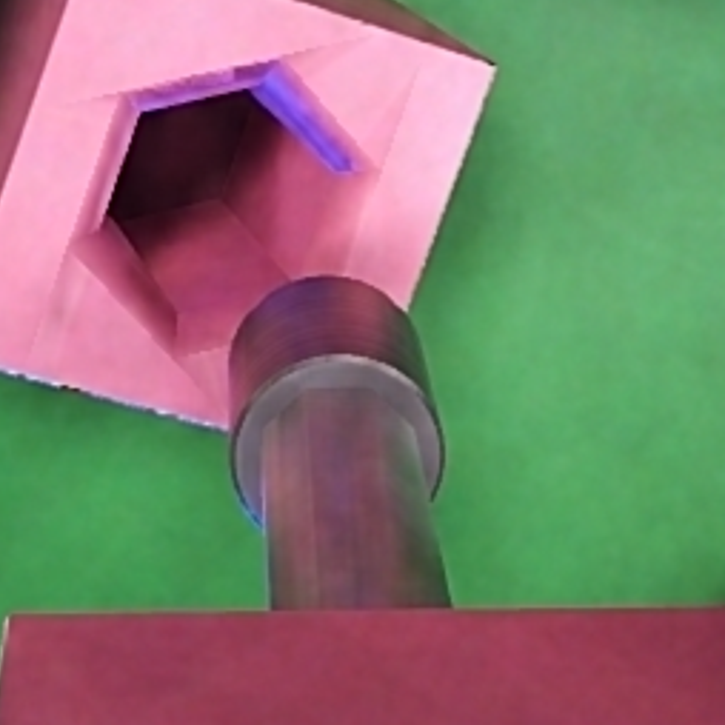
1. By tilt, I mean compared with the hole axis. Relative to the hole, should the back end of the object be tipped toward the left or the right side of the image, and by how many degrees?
Toward the right side, 12 degrees
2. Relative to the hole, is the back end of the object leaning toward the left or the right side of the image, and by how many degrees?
Toward the left side, 12 degrees
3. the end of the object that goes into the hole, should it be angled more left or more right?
left
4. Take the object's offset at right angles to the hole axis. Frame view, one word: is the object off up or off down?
down
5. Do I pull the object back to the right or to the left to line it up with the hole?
left
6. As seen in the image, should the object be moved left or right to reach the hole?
Left
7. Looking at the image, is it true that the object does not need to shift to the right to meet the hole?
Yes
